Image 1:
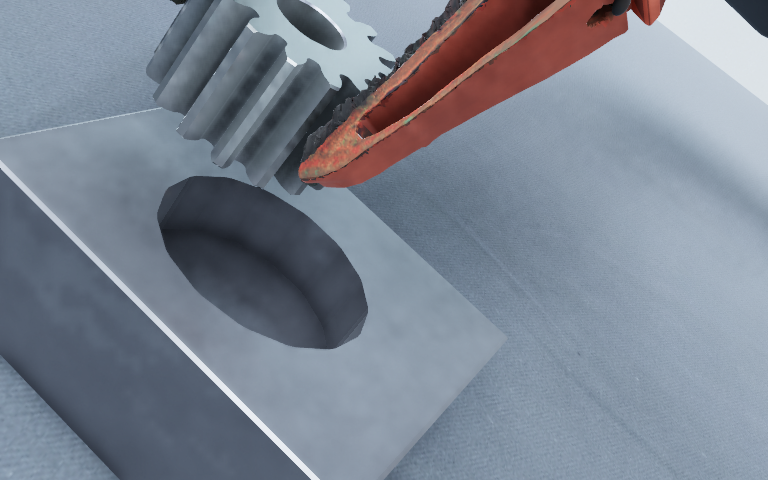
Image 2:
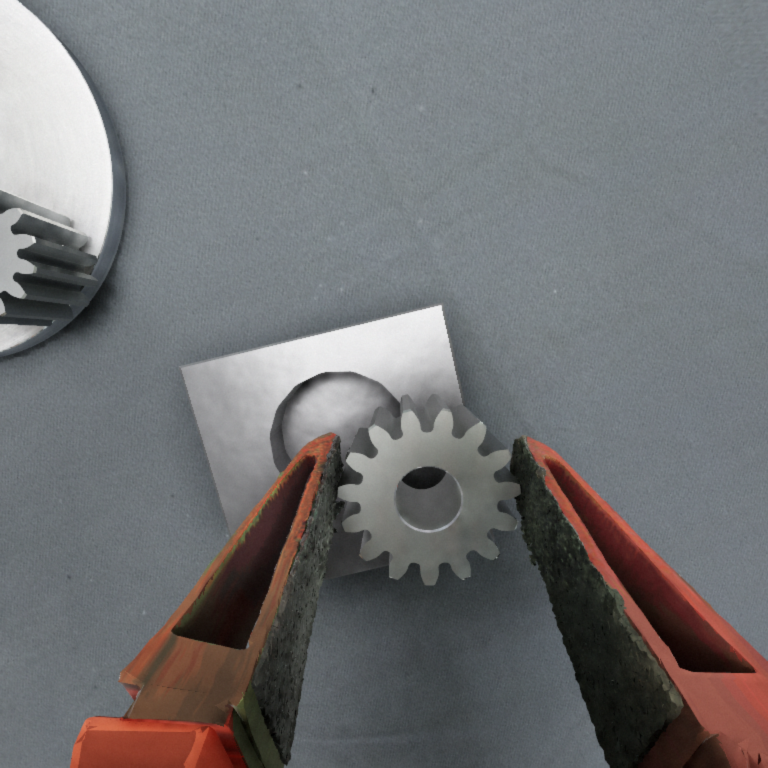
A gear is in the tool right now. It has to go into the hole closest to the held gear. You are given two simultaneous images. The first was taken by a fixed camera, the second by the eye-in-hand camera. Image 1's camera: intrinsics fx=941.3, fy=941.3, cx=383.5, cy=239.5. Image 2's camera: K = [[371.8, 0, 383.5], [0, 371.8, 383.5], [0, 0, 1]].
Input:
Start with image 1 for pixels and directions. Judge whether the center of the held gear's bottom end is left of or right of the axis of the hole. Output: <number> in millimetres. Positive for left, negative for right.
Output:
19.3
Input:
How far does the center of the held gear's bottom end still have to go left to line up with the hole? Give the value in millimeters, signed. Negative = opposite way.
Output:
-19.3
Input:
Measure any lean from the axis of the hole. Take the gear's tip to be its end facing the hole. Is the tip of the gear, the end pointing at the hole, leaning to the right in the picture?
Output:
No
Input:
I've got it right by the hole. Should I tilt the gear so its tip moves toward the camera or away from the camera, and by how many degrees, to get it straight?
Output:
Tip toward the camera, 1.7°
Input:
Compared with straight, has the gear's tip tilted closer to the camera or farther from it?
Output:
Farther from the camera.
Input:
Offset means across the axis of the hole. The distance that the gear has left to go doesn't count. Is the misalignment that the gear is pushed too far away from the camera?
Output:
Yes
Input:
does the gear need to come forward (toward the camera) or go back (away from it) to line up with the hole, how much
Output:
forward, 16.5 mm
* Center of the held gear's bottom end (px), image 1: [242, 118]
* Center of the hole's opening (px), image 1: [268, 257]
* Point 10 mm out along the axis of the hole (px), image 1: [294, 221]
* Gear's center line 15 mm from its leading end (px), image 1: [283, 62]
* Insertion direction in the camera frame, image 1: [-0.56, 0.70, 0.45]
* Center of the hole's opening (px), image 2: [340, 440]
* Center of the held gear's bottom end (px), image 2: [421, 464]
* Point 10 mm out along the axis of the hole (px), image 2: [337, 449]
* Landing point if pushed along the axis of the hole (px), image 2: [416, 450]
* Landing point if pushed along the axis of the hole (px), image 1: [210, 168]
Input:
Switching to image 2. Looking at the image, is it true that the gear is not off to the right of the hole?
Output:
No
